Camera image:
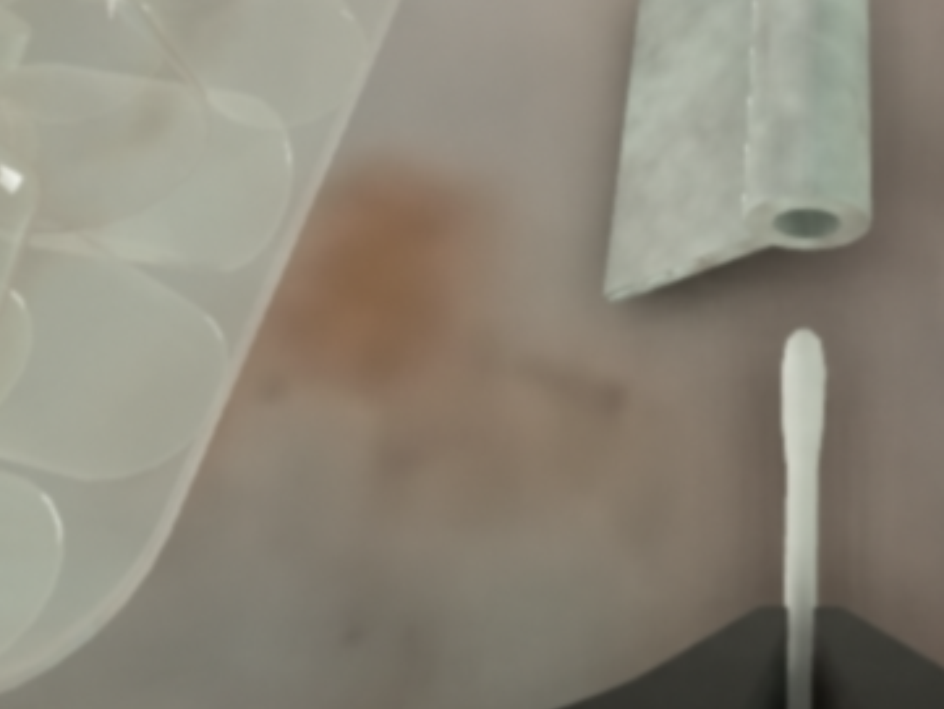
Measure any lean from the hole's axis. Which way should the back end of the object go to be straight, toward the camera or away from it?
Toward the camera, by 8°.
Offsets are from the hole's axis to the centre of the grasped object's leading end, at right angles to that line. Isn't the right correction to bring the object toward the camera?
Yes
